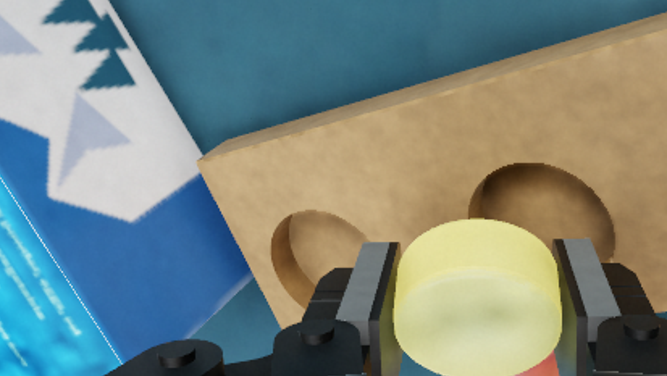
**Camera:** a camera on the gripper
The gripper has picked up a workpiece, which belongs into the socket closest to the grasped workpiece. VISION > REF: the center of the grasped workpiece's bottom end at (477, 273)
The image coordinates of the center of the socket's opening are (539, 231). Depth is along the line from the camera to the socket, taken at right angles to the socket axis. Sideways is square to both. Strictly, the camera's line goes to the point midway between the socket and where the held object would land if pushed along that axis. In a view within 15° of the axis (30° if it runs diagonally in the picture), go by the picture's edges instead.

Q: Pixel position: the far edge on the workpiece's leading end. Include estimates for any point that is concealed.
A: (446, 321)
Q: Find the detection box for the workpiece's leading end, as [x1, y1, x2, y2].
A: [398, 215, 558, 326]
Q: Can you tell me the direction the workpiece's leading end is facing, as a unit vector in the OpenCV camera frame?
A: [0.03, -0.65, 0.76]
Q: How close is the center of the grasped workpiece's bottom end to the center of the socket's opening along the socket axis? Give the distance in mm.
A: 19.0 mm
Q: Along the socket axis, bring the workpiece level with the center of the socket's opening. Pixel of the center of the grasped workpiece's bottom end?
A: (511, 224)
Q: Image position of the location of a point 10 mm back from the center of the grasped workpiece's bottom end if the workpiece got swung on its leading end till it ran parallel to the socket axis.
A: (457, 303)
